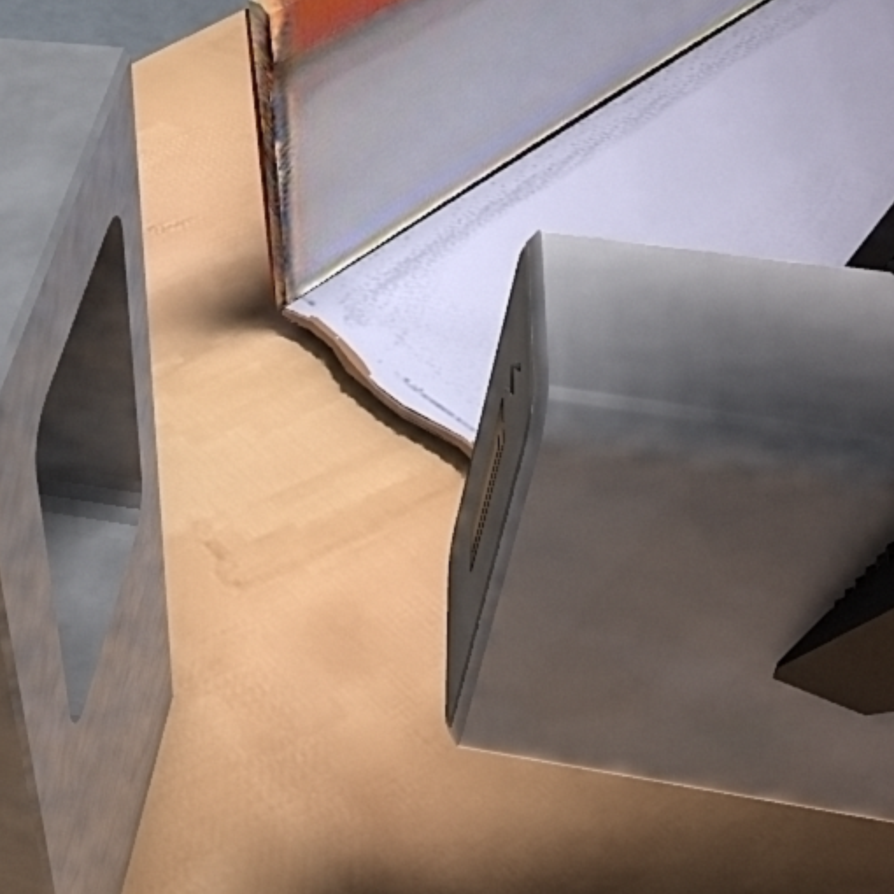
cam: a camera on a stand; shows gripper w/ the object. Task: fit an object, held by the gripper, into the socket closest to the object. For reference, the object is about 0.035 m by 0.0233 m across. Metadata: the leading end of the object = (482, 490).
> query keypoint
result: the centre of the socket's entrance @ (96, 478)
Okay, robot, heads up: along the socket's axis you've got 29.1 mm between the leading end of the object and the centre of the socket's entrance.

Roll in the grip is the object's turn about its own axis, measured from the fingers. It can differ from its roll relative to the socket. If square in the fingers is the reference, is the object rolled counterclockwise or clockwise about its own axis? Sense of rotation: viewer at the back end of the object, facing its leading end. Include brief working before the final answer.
Across its leading end, its midline runs from (442, 652) to (529, 300)
Square in the fingers, that would run from (443, 628) to (530, 322)
So it's rolled about 8° clockwise
So: Clockwise
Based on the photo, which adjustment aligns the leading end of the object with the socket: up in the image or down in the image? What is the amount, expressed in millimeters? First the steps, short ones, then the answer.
Leading end at (482, 490), socket at (96, 478)
Gap along the axis ≈ 29.1 mm
Pushed straight in, it lands at (101, 436)
Its miss has a component of 41.7 px up in the image
Scale that way ≈ 12.64 px/mm
Offset = 41.7 / 12.64 = 3.3 mm
So: Down, 3.3 mm
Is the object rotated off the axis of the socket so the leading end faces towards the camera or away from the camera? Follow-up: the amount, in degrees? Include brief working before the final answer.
If it were straight, the object would be seen about 90° from end-on
It's seen about 97° from end-on
Its back end leans 97 - 90 = 7° away from the camera, so its leading end points towards the camera
So: Towards, 7°
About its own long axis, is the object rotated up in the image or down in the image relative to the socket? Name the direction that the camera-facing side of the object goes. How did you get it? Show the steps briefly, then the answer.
Across its leading end, its midline runs from (442, 652) to (529, 300)
Matched to the socket, that would run from (443, 627) to (530, 324)
So it's rolled about 8° up in the image
So: Up
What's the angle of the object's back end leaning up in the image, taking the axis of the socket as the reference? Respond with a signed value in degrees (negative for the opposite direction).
0
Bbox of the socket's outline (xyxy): [30, 193, 144, 743]
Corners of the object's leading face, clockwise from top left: (526, 208), (534, 406), (440, 764), (444, 553)
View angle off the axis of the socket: 78°
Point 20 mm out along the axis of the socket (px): (352, 516)
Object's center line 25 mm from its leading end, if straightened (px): (851, 543)
